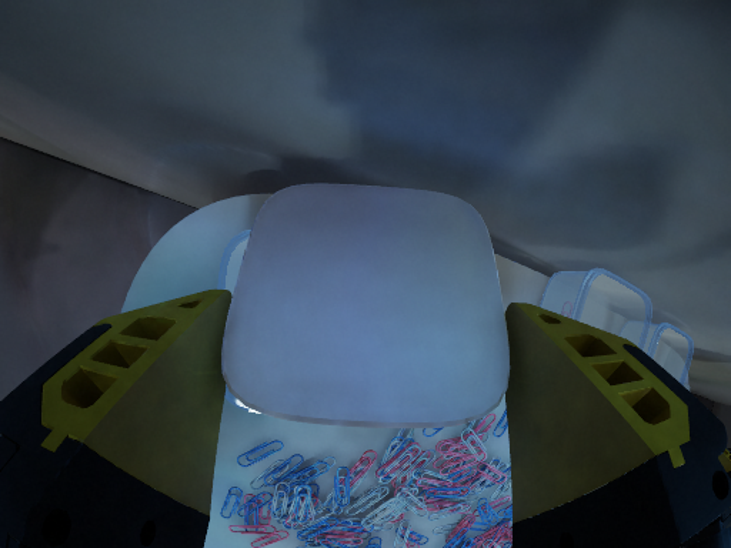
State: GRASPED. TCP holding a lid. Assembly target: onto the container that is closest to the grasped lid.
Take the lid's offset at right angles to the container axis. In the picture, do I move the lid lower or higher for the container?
Move it lower in the picture.
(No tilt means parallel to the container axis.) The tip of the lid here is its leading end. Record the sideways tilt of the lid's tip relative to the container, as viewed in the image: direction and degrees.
Right, 5°
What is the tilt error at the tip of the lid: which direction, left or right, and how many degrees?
Right, 5°
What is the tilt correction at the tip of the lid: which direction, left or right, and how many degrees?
Left, 5°
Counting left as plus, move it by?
18.6 mm
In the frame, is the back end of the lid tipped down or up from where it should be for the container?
up
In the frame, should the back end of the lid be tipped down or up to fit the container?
down
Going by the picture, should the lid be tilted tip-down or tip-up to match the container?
tip-up
